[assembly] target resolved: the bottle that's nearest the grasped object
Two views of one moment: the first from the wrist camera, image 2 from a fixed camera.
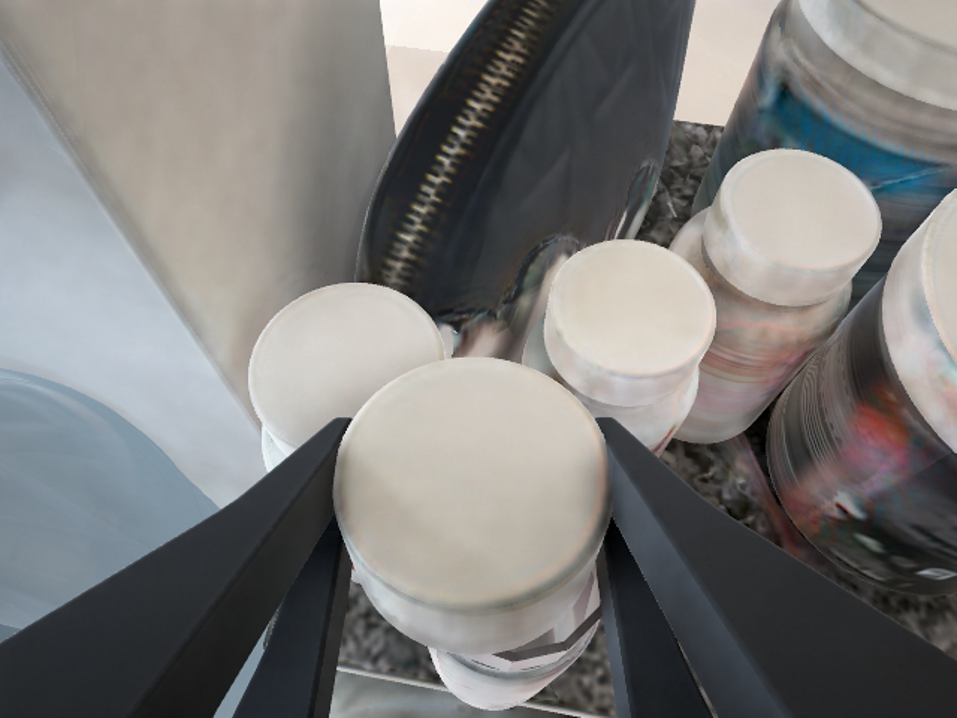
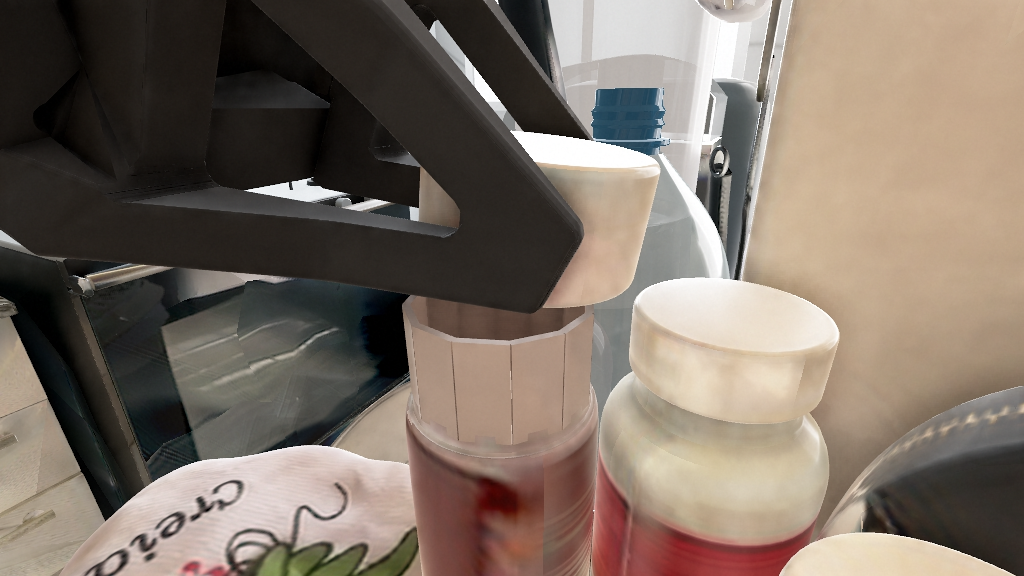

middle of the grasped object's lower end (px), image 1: [474, 529]
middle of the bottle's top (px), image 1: [517, 552]
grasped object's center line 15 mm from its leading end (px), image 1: [473, 489]
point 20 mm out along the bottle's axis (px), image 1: [525, 519]
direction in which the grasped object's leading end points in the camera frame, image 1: [0.00, 0.59, 0.81]
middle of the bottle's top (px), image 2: [499, 298]
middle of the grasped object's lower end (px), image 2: [524, 263]
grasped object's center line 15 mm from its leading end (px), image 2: [535, 183]
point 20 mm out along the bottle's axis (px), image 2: [496, 186]
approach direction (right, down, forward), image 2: [0.01, 0.93, 0.38]
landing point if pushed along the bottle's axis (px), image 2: [525, 285]
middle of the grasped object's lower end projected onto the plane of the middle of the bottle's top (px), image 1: [473, 537]
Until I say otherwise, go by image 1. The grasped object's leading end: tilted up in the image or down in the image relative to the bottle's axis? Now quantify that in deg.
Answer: 8 degrees down
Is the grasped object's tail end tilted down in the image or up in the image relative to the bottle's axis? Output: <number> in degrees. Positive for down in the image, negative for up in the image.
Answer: -8
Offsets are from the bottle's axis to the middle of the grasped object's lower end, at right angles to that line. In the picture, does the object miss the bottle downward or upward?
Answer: It misses upward in the picture.
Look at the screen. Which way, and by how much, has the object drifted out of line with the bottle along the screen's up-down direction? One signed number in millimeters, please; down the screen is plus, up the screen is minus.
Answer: -2.5 mm
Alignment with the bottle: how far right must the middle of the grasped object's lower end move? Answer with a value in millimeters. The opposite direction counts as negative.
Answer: 7.3
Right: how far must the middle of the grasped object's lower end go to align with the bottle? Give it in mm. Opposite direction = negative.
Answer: 7.3
